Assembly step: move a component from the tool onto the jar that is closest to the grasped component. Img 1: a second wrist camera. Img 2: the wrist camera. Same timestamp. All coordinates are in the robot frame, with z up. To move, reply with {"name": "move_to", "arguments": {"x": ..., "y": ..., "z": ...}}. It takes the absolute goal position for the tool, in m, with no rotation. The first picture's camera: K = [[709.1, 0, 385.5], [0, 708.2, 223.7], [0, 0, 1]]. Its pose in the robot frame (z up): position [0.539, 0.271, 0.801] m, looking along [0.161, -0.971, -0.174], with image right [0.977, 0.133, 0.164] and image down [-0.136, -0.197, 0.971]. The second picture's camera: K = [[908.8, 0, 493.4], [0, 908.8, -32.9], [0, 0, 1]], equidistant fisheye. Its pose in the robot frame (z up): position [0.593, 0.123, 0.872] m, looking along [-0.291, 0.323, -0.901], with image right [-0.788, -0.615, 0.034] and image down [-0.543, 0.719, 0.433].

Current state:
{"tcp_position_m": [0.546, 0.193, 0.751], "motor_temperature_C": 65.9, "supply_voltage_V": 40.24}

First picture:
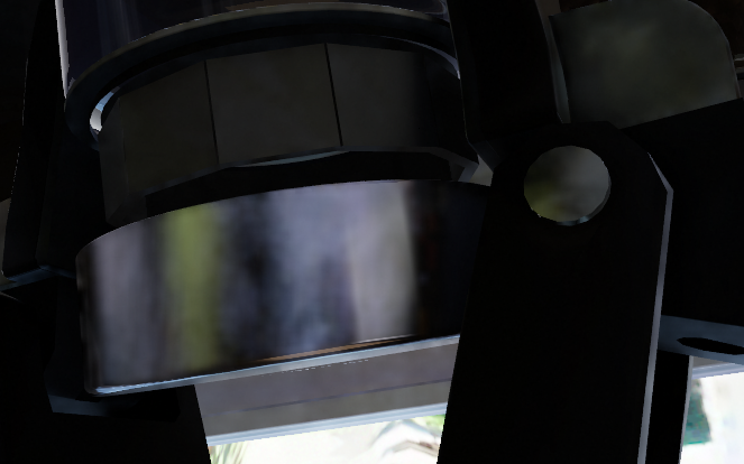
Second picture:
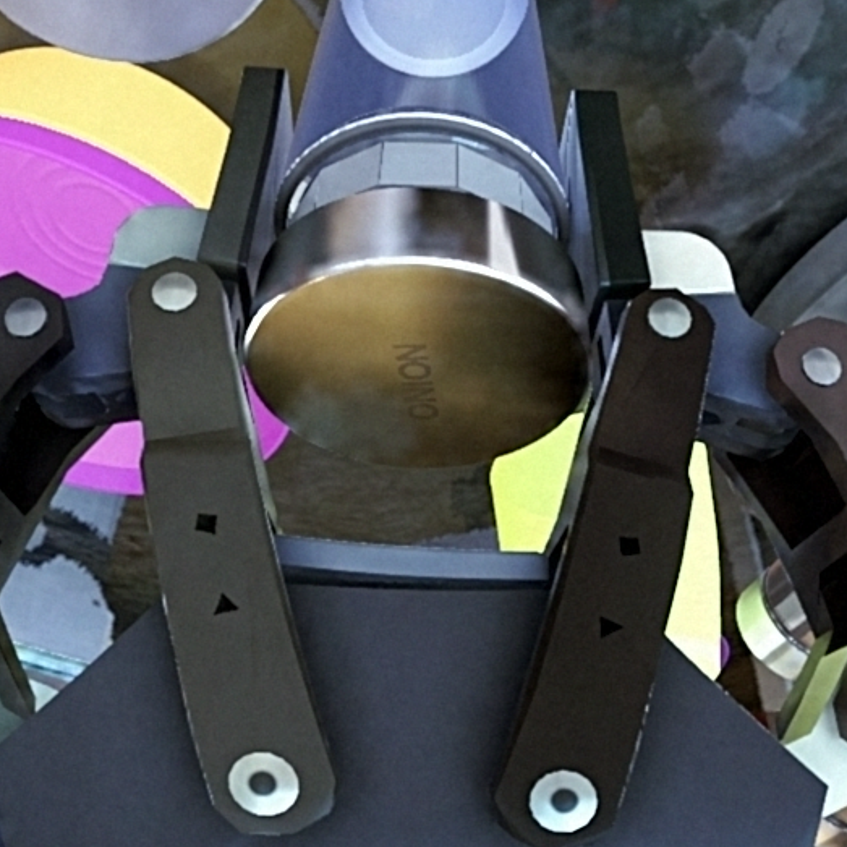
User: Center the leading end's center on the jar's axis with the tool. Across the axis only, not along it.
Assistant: {"name": "move_to", "arguments": {"x": 0.546, "y": 0.193, "z": 0.751}}
